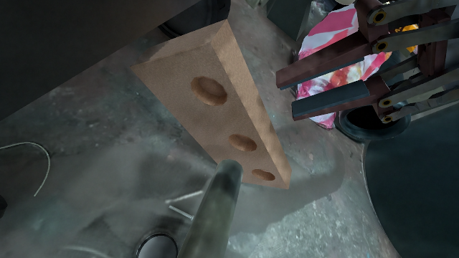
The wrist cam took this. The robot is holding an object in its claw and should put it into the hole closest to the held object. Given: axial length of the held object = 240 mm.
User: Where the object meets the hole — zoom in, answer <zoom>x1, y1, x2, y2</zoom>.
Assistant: <zoom>120, 68, 310, 258</zoom>
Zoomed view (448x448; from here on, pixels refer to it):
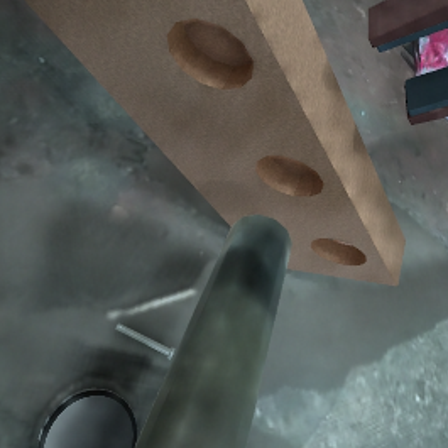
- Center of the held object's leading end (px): (261, 237)
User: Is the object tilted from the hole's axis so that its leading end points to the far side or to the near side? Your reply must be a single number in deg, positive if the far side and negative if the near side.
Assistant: 27
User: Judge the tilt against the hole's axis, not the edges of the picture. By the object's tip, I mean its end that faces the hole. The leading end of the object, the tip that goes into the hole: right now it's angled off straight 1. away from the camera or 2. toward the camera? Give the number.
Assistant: 1
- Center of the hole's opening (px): (288, 177)
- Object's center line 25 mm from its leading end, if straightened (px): (241, 292)
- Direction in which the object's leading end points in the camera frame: [0.24, -0.46, 0.85]
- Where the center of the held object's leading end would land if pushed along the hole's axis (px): (283, 177)
